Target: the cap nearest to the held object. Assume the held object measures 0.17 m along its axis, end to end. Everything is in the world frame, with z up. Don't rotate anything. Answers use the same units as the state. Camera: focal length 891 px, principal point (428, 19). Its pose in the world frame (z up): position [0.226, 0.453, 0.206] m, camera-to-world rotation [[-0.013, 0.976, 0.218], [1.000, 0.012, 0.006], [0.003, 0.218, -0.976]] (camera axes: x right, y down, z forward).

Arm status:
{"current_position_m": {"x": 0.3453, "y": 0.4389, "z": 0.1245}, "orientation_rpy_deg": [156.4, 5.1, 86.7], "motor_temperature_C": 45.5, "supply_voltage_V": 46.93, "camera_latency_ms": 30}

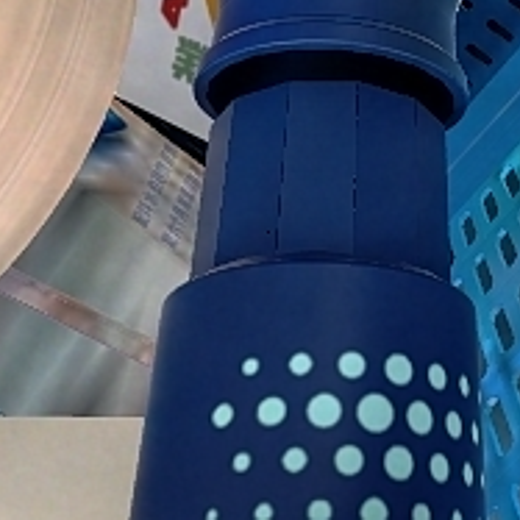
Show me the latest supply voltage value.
46.93 V
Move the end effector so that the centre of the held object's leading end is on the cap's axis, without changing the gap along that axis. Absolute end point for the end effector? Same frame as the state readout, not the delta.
{"x": 0.3419, "y": 0.4394, "z": 0.1284}
